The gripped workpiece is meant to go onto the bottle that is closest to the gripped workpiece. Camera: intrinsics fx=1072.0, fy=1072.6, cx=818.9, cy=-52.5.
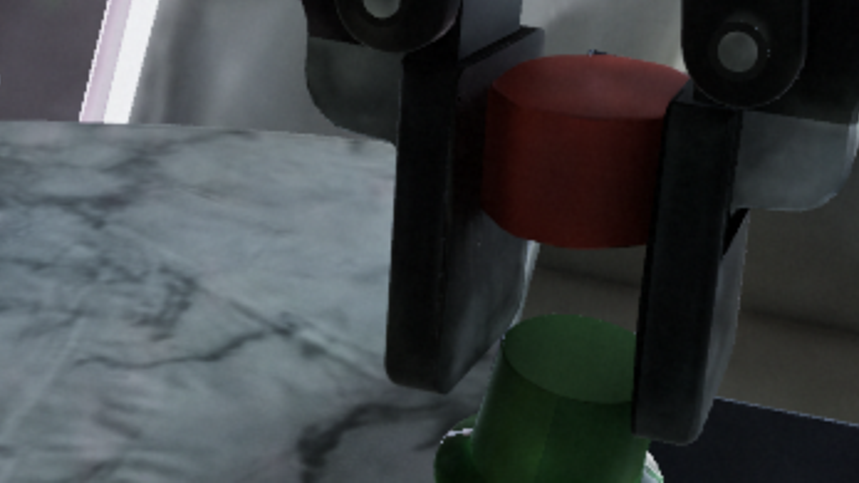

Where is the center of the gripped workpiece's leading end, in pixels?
(589, 203)
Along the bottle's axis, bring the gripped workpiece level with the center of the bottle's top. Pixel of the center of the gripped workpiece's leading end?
(541, 370)
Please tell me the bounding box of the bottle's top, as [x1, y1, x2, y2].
[501, 313, 666, 404]
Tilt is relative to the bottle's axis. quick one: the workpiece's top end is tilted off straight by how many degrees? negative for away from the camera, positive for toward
+4°
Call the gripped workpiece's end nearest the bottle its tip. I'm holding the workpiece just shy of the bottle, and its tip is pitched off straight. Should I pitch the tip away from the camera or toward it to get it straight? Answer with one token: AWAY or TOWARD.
TOWARD
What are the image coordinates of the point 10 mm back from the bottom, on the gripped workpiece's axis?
(596, 120)
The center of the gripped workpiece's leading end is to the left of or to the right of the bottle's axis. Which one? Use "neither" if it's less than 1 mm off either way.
Left
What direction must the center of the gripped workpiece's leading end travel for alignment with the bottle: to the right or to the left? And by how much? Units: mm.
Right, 5 mm
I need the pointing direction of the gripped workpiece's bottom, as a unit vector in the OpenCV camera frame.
[-0.11, 0.98, 0.18]
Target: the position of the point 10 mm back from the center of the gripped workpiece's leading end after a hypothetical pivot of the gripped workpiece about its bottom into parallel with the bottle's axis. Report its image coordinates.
(613, 121)
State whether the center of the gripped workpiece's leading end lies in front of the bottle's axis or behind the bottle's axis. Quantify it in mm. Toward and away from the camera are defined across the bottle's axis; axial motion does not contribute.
In front, 6 mm
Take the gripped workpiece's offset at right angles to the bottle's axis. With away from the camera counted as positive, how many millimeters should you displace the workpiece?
6 mm
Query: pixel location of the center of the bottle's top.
(585, 355)
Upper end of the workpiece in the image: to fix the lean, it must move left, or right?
right
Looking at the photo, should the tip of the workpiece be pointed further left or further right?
It should be pointed further left.
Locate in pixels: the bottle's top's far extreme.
(595, 317)
